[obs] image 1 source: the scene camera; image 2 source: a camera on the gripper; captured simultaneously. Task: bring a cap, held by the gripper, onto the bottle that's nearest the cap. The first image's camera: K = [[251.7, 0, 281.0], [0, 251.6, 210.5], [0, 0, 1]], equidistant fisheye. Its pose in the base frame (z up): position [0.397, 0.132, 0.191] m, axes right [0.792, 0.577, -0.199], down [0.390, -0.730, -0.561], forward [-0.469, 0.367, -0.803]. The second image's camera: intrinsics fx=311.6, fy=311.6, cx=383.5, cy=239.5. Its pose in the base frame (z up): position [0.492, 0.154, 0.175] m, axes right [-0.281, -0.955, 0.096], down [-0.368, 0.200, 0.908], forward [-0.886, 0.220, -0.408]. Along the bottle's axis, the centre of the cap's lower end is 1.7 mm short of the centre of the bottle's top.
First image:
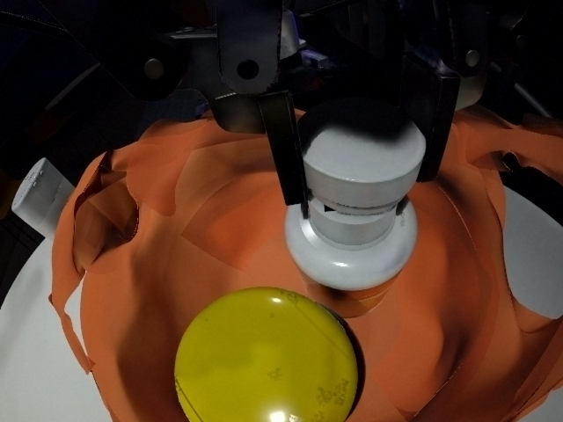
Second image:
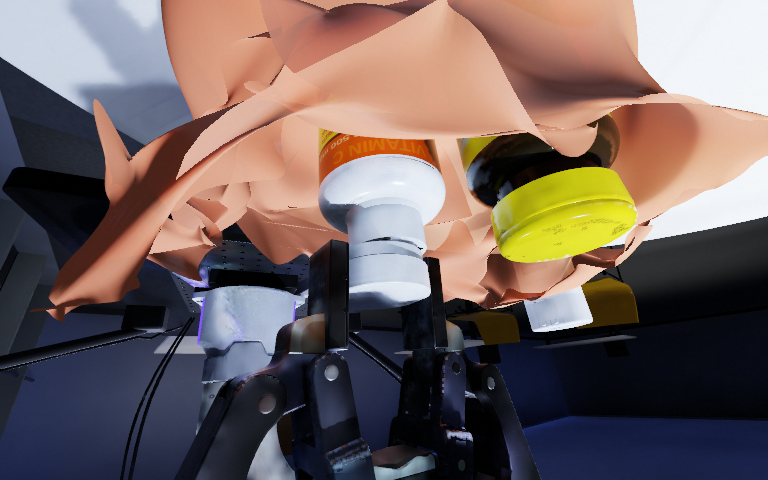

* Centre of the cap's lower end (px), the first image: (357,169)
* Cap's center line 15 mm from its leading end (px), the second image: (380,294)
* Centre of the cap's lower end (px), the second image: (378,259)
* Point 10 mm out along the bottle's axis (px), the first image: (353,160)
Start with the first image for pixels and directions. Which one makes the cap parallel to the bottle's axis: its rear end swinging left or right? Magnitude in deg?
Left, 1°
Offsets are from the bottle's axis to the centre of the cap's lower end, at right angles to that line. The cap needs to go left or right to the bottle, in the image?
Left
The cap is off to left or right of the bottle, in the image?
Right
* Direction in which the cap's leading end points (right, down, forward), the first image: [0.18, 0.56, 0.81]
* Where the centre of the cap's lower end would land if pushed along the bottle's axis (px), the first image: (357,172)
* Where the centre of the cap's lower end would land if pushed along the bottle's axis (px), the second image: (377,255)
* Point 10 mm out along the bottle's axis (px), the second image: (390,276)
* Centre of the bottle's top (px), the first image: (353,182)
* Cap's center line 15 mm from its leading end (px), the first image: (359,134)
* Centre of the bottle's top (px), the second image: (388,253)
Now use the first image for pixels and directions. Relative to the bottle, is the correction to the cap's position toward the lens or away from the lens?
Toward the lens
